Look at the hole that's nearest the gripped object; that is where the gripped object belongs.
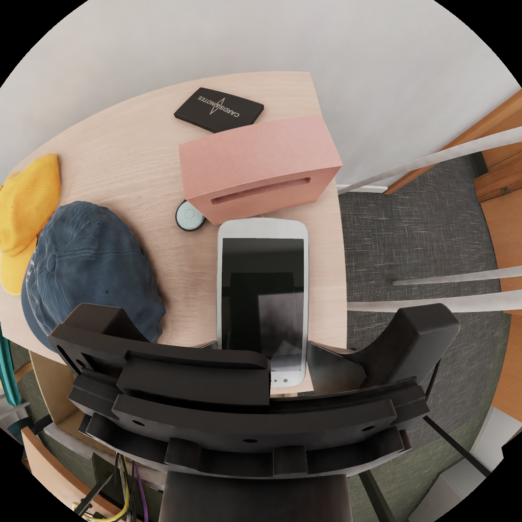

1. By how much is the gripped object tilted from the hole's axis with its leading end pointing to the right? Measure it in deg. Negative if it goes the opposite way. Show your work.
Leading end at (263, 217)
50 mm back along its center line: (262, 285)
If it were straight, that would be at (279, 283)
The difference has a component of 16.4 px to the left
At about 1.38 px/mm, that's 16.4 / 1.38 = 11.9 mm
Its back end leans asin(11.9 / 50) = 14° that way, so its leading end points to the right
Final answer: 14
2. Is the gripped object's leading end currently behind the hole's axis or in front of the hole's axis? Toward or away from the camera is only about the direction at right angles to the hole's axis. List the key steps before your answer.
Leading end at (263, 217), hole at (261, 189)
Gap along the axis ≈ 15.3 mm
Pushed straight in, it lands at (258, 198)
Its miss has a component of 7.9 px away from the viewer
Scale that way ≈ 0.47 px/mm
Offset = 7.9 / 0.47 = 16.8 mm
Final answer: behind
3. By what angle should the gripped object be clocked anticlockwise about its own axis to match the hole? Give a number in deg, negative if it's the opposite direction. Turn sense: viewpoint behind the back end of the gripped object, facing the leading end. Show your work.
Across its leading end, its midline runs from (235, 217) to (291, 218)
Matched to the hole, that would run from (235, 217) to (291, 217)
So it's rolled about 1° clockwise
Final answer: 1
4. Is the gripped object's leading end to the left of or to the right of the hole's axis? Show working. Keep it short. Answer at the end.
Leading end at (263, 217), hole at (261, 189)
Gap along the axis ≈ 15.3 mm
Pushed straight in, it lands at (258, 198)
Its miss has a component of 4.4 px to the left
Scale that way ≈ 1.38 px/mm
Offset = 4.4 / 1.38 = 3.2 mm
Final answer: left
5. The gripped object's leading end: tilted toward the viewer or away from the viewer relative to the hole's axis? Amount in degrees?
away, 3°
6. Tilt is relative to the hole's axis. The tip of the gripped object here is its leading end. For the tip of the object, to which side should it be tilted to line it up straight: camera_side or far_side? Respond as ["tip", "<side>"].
["tip", "camera_side"]
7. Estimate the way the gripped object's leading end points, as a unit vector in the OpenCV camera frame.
[0.01, -1.00, 0.09]
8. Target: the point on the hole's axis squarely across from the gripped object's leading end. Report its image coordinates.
(266, 210)
